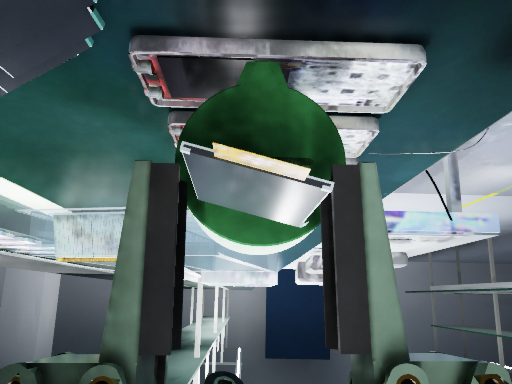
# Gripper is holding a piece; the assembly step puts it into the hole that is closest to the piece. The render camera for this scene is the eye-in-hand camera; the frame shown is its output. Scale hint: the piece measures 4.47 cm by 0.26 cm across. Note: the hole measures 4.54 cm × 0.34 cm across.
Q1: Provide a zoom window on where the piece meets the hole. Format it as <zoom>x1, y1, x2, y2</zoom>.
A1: <zoom>100, 80, 340, 320</zoom>
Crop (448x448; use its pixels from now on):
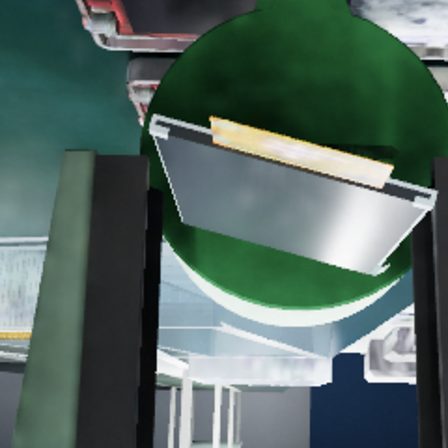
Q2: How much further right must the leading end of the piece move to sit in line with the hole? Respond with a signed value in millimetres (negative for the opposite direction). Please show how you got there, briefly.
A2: Leading end at x=282, y=245, hole at x=300, y=150
Gap along the axis ≈ 5.9 mm
Pushed straight in, it lands at x=282, y=250
Its miss has a component of 18.3 px left
Scale that way ≈ 4.44 px/mm
Offset = 18.3 / 4.44 = 4.1 mm
Answer: 4.1
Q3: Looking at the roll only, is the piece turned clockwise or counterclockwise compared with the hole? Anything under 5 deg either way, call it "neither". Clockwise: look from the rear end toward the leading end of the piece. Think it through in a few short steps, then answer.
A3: Across its leading end, its midline runs from x=183, y=218 to x=382, y=273
Matched to the hole, that would run from x=178, y=243 to x=385, y=248
So it's rolled about 14° clockwise
Answer: clockwise
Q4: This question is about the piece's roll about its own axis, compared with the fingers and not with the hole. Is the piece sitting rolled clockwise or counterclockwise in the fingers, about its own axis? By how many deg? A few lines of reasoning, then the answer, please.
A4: Across its leading end, its midline runs from x=183, y=218 to x=382, y=273
Square in the fingers, that would run from x=178, y=244 to x=385, y=246
So it's rolled about 15° clockwise
Answer: clockwise, 15 deg
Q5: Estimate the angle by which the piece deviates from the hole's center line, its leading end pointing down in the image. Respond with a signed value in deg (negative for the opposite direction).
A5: 1
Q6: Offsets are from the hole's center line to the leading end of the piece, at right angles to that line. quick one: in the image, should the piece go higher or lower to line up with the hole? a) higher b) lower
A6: a
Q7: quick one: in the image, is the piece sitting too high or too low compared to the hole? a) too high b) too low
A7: b
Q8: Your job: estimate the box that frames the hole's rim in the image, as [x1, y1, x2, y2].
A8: [200, 140, 399, 159]
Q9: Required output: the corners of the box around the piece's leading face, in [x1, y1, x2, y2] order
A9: [183, 216, 383, 274]
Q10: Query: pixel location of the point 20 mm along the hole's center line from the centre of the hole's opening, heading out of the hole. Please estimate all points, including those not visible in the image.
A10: x=304, y=121
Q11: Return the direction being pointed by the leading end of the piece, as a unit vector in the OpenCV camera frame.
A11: [-0.04, 0.24, 0.97]
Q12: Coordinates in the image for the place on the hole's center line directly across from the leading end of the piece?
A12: x=301, y=142
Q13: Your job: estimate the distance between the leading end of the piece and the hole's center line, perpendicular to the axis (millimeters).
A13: 23.7 mm
